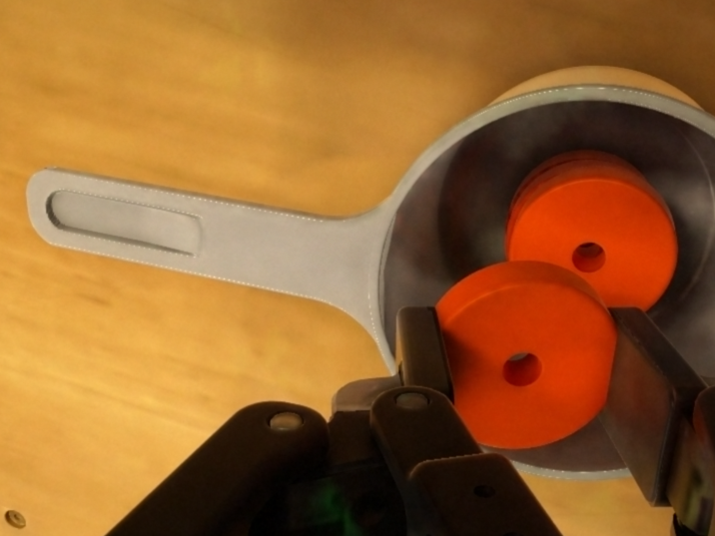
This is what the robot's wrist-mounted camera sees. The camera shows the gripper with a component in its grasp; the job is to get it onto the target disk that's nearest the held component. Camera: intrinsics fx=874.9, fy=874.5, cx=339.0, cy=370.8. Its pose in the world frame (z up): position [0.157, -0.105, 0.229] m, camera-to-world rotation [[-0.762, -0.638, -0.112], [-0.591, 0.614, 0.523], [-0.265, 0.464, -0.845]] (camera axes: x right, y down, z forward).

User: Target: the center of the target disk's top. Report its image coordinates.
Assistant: (590, 257)

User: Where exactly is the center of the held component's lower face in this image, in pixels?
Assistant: (515, 344)

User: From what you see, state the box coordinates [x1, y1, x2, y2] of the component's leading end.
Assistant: [421, 258, 610, 421]

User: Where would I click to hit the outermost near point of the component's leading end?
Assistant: (526, 258)

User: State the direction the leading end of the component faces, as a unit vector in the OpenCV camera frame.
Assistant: [0.00, -0.52, 0.85]

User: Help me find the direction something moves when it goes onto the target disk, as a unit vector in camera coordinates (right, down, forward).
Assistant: [0.26, -0.46, 0.85]

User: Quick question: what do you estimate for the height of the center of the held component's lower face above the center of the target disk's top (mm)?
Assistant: 38 mm

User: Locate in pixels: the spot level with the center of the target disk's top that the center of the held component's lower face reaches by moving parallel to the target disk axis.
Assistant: (530, 273)

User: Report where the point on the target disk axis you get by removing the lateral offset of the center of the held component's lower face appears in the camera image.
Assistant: (586, 328)

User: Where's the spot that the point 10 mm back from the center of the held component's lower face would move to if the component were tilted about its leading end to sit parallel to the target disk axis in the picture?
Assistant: (509, 368)

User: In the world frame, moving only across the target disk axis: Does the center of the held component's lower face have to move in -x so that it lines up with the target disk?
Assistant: Yes

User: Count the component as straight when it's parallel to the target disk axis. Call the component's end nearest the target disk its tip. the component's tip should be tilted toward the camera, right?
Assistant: no

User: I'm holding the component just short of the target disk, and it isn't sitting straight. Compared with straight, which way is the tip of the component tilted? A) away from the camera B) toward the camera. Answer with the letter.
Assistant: B

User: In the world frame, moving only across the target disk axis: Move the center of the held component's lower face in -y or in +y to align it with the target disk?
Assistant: -y

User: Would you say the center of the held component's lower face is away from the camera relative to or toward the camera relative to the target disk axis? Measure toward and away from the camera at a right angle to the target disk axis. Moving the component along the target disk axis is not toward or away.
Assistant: Away

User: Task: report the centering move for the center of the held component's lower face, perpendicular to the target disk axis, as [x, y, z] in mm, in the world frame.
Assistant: [-7.0, -12.1, 0.0]

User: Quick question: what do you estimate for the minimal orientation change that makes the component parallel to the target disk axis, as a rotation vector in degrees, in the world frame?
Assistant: [-7, 14, 0]

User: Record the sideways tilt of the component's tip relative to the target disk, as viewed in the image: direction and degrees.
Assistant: Left, 15°

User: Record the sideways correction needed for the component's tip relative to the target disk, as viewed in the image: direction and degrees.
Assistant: Right, 15°
